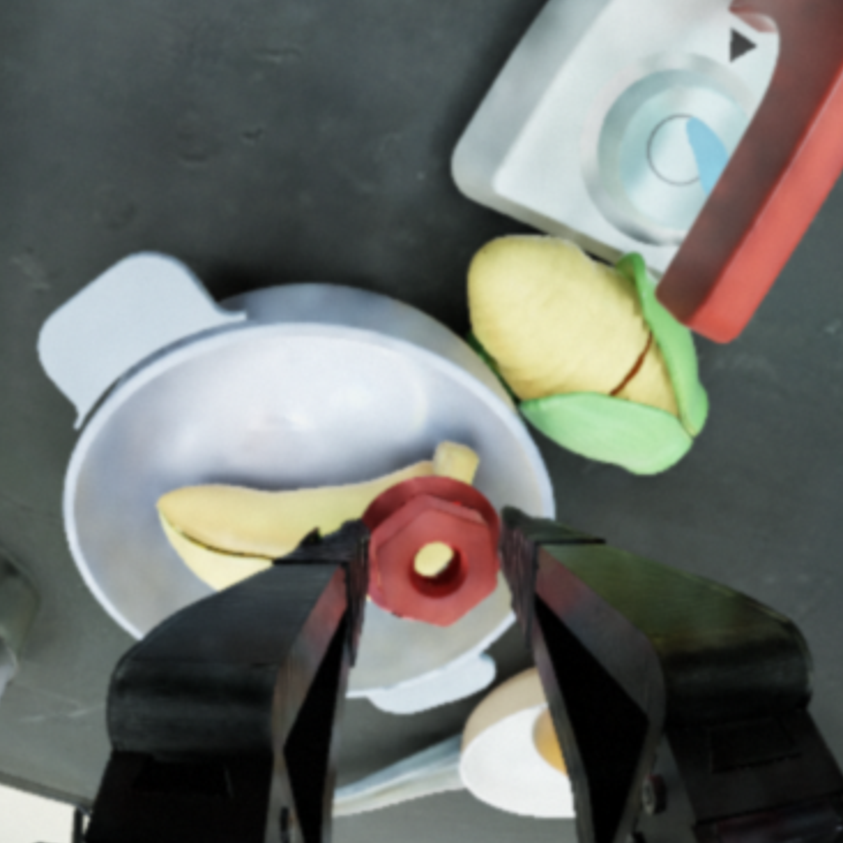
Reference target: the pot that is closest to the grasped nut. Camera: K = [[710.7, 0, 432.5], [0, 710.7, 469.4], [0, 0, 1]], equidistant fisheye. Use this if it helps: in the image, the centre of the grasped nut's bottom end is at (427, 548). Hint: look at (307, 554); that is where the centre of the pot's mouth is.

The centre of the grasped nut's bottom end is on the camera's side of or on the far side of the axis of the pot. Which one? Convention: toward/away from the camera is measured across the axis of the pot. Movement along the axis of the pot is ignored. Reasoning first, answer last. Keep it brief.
Leading end at (427, 548), pot at (307, 554)
Gap along the axis ≈ 6.7 mm
Pushed straight in, it lands at (425, 528)
Its miss has a component of 24.3 px towards the camera
Scale that way ≈ 3.14 px/mm
Offset = 24.3 / 3.14 = 7.7 mm
=> Camera's side
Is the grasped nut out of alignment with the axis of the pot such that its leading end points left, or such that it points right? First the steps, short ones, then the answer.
Leading end at (427, 548)
10 mm back along its center line: (435, 564)
If it were straight, that would be at (431, 580)
The difference has a component of 3.7 px right
At about 4.7 px/mm, that's 3.7 / 4.7 = 0.8 mm
Its rear end leans asin(0.8 / 10) = 5° that way, so its leading end points left
=> Left
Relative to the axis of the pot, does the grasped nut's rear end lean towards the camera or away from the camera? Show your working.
Leading end at (427, 548)
10 mm back along its center line: (435, 564)
If it were straight, that would be at (431, 580)
The difference has a component of 13.0 px towards the camera
At about 3.32 px/mm, that's 13.0 / 3.32 = 3.9 mm
Its rear end leans asin(3.9 / 10) = 23° that way, so its leading end points away from the camera
=> Towards
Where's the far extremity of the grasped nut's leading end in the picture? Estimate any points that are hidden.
(429, 617)
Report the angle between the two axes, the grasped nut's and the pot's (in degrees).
24 degrees
